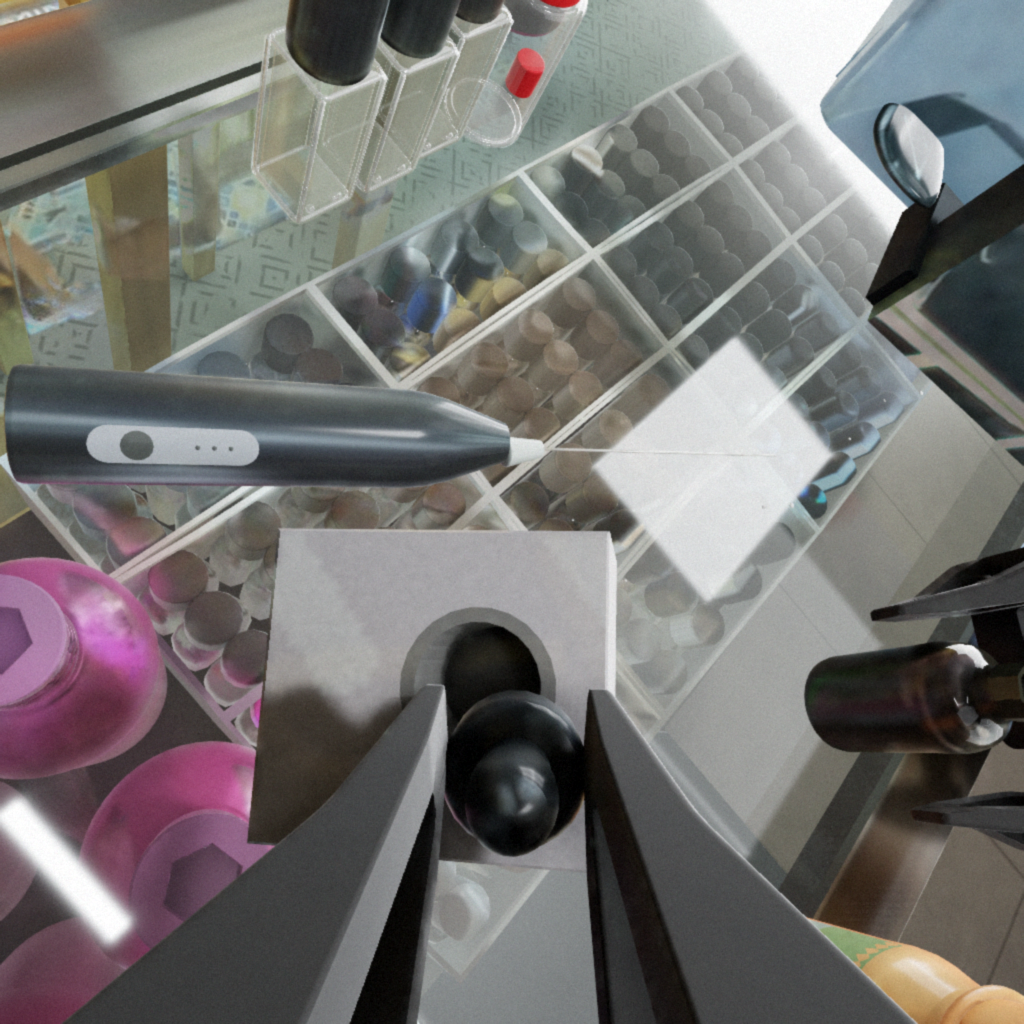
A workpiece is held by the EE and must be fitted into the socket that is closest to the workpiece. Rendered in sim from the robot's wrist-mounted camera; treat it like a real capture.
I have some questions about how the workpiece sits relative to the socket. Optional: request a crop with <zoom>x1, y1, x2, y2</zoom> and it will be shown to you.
<zoom>170, 470, 700, 1000</zoom>
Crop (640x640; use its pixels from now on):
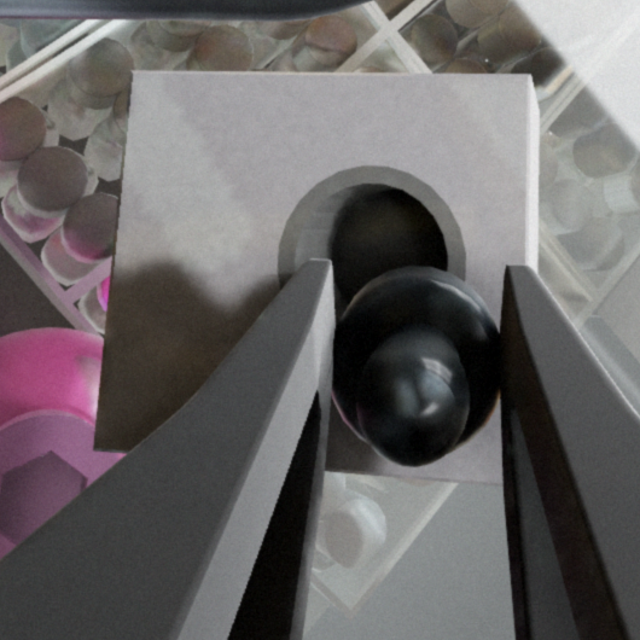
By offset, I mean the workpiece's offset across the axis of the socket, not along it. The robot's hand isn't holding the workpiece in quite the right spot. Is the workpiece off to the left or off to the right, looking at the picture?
It's off to the right.
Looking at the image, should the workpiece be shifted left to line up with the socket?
Yes
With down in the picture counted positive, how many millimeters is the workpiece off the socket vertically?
11 mm
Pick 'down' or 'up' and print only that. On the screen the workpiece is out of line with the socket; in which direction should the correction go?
up
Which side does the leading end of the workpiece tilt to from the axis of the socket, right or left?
left
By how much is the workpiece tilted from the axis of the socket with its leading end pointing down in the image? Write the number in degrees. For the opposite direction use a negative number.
-4
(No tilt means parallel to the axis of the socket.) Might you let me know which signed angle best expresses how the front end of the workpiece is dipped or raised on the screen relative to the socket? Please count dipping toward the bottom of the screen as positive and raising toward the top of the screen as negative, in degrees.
-4°
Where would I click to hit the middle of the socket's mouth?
(370, 262)
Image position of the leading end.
(417, 347)
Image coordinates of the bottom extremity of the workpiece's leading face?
(417, 432)
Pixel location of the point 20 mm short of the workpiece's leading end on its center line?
(414, 383)
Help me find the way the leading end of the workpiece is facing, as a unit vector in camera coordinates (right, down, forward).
[0.02, 0.13, 0.99]
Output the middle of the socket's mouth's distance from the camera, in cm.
13.3 cm
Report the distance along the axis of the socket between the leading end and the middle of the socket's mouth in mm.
Hard to tell from nearly end-on: about 0 to 11 mm. A look from the side would help.
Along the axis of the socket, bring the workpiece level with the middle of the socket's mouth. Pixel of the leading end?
(422, 343)
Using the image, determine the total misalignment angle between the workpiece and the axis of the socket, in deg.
9°
